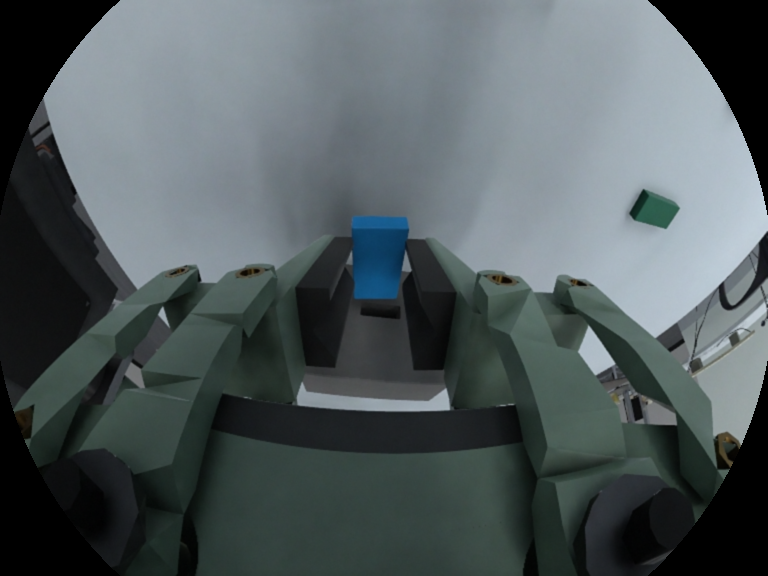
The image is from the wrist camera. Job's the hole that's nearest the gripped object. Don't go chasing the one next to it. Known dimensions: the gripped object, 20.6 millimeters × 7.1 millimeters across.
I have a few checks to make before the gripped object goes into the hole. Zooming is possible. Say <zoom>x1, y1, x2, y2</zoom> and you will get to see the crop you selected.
<zoom>260, 220, 440, 400</zoom>
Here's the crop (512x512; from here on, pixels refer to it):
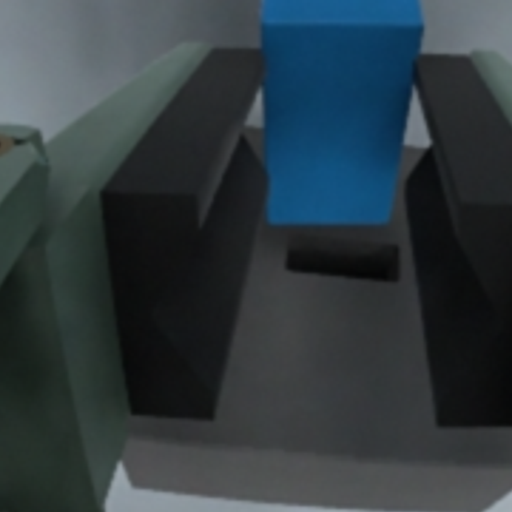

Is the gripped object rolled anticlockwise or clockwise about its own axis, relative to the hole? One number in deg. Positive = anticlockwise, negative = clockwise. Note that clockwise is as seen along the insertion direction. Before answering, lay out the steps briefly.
Across its leading end, its midline runs from [267, 208] to [387, 207]
Matched to the hole, that would run from [267, 204] to [387, 211]
So it's rolled about 4° anticlockwise
Answer: 4

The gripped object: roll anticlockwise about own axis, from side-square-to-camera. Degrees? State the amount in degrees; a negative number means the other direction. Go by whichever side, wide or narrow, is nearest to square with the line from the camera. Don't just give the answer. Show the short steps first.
Across its leading end, its midline runs from [267, 208] to [387, 207]
Square to the camera, that would run from [267, 203] to [387, 212]
So it's rolled about 5° anticlockwise
Answer: 5

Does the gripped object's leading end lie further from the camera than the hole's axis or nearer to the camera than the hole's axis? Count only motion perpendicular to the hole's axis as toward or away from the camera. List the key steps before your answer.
Leading end at [327, 208], hole at [343, 257]
Gap along the axis ≈ 19.1 mm
Pushed straight in, it lands at [314, 265]
Its miss has a component of 14.8 px nearer to the camera
Scale that way ≈ 4.41 px/mm
Offset = 14.8 / 4.41 = 3.4 mm
Answer: nearer

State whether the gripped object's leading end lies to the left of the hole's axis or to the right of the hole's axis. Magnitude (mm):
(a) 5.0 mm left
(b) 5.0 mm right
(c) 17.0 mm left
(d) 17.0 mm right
a

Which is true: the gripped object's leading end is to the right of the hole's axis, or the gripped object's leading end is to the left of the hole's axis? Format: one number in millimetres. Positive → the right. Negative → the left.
-5.0

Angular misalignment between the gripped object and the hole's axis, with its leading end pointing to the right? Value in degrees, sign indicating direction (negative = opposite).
5

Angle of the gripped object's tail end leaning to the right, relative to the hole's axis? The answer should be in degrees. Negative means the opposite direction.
-5

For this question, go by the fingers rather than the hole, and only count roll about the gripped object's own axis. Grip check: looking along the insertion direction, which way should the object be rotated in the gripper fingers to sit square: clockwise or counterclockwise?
Clockwise

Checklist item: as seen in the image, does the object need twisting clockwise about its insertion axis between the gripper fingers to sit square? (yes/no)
Yes
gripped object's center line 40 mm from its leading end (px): [340, 29]
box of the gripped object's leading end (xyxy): [266, 191, 389, 225]
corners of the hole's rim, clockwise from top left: [288, 232], [399, 245], [399, 282], [285, 270]
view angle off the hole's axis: 33°
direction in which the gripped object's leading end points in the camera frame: [-0.07, 0.60, 0.80]
